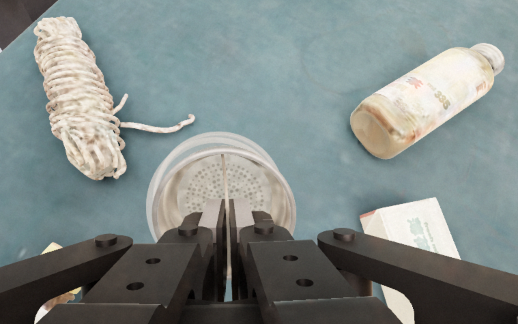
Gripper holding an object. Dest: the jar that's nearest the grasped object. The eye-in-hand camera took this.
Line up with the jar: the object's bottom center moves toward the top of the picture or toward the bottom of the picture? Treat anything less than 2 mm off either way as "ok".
up
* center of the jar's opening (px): (220, 191)
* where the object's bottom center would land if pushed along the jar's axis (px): (220, 206)
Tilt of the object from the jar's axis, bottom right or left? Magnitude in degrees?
right, 6 deg
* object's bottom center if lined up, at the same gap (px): (224, 182)
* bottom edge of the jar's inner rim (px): (220, 256)
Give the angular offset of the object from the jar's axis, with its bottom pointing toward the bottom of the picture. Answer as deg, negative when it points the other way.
-38
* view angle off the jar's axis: 15 deg
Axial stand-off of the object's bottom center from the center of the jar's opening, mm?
Hard to tell when looking along the axis: probably 6 to 24 mm. A side view would help.
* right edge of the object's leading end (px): (278, 202)
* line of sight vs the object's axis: 26 deg
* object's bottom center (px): (224, 198)
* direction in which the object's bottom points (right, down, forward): [0.00, -0.22, 0.98]
